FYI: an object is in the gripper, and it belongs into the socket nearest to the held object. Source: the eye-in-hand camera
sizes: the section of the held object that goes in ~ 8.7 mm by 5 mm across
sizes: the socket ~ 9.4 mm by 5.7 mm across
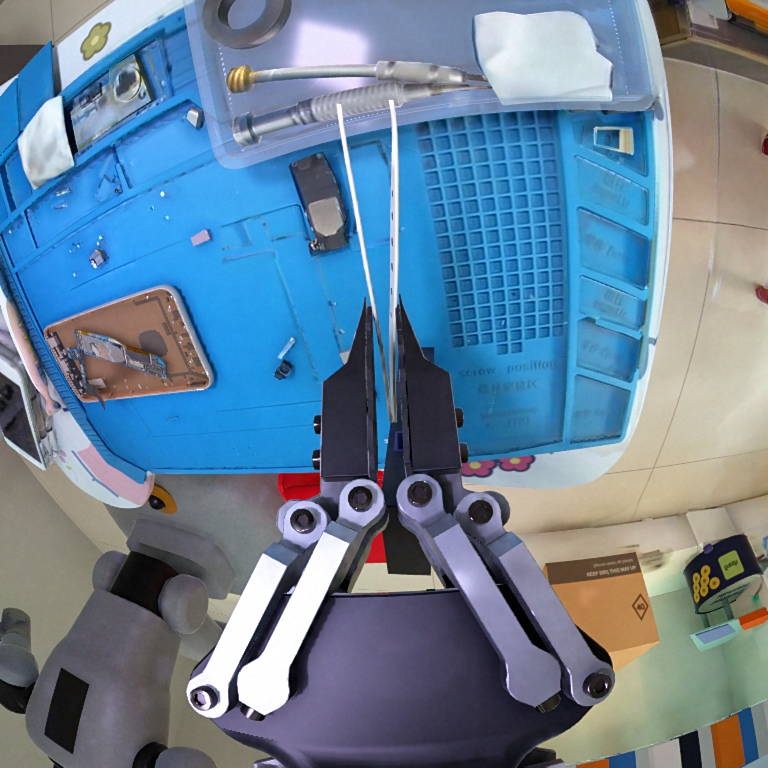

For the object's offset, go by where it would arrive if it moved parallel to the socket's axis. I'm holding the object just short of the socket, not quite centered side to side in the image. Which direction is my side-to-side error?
Leftward.
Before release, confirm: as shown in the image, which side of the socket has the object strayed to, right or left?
Left
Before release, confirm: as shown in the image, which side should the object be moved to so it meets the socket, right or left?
Right
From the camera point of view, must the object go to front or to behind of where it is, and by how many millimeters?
To front, 2 mm
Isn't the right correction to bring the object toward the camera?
Yes
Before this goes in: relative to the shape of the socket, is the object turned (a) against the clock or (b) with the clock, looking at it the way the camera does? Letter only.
a
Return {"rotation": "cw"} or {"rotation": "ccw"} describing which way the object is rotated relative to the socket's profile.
{"rotation": "ccw"}
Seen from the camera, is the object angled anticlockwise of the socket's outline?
Yes
